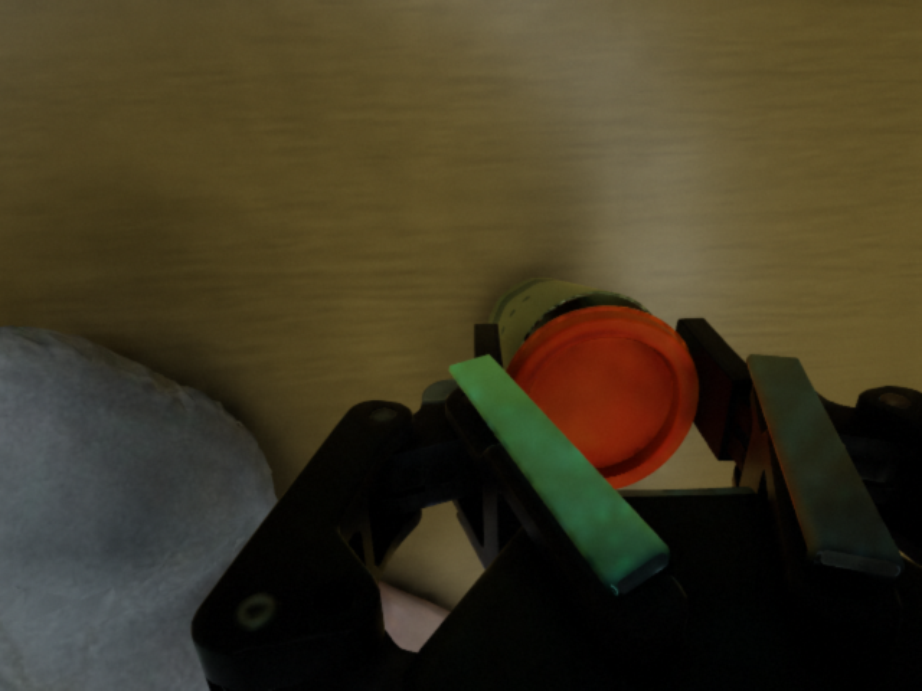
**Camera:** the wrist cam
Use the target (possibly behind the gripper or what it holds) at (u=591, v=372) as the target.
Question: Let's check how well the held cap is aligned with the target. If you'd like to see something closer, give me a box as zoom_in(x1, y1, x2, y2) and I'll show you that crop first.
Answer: zoom_in(380, 170, 750, 540)
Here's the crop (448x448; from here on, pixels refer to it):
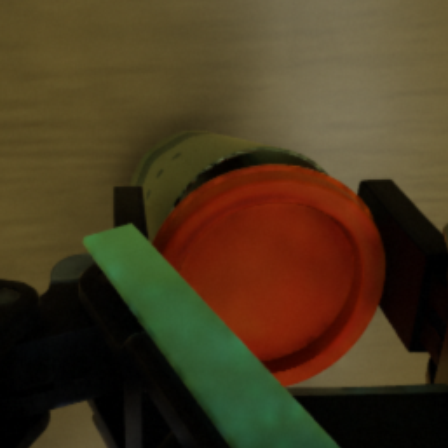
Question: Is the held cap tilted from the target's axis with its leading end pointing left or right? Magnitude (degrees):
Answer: right, 5.3°
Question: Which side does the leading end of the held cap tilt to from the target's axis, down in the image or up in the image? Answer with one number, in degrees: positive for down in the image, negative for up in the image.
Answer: -7.5
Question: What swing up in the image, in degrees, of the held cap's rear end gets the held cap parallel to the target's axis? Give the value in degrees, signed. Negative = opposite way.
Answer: 7.5
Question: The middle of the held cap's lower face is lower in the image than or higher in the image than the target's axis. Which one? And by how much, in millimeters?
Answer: lower, 4 mm
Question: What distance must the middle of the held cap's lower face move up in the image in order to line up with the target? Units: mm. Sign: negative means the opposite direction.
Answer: 4
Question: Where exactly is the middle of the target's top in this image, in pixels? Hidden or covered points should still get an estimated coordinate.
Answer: (255, 245)
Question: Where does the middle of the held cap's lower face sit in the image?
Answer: (261, 276)
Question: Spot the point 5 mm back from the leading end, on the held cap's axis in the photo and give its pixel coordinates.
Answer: (267, 287)
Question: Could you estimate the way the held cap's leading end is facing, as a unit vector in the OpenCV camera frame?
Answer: [-0.02, -0.37, 0.93]
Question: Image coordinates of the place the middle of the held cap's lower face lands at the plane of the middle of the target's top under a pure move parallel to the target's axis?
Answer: (248, 263)
